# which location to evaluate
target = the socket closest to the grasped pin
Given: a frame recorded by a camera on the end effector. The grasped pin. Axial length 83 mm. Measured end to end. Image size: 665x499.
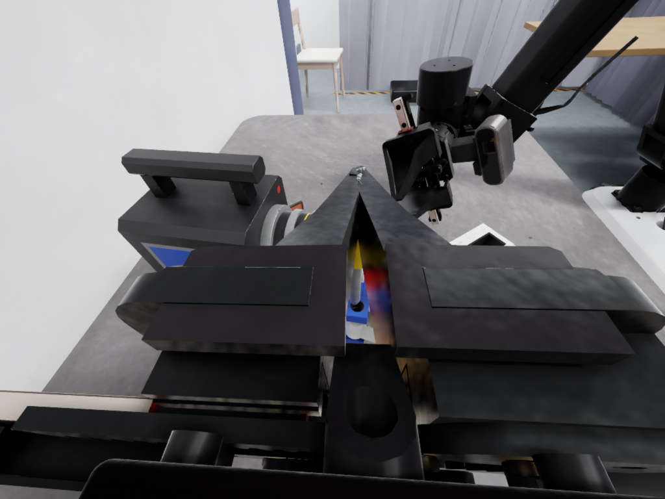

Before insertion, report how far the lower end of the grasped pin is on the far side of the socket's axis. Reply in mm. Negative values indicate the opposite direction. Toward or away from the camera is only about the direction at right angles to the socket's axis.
-0.3
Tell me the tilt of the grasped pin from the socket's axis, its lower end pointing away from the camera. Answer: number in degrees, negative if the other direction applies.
3
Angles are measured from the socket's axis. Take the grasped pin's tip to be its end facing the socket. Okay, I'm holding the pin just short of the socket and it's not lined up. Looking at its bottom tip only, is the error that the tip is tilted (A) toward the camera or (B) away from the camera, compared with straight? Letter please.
B
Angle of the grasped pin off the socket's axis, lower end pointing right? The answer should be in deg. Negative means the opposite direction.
1
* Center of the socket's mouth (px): (357,306)
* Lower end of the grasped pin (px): (354,302)
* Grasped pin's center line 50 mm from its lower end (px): (355,259)
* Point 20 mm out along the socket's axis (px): (358,290)
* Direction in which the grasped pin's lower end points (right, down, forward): [0.06, 0.61, 0.79]
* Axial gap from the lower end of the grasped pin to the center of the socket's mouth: 5.3 mm
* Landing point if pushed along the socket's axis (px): (354,306)
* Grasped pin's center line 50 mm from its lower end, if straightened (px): (356,254)
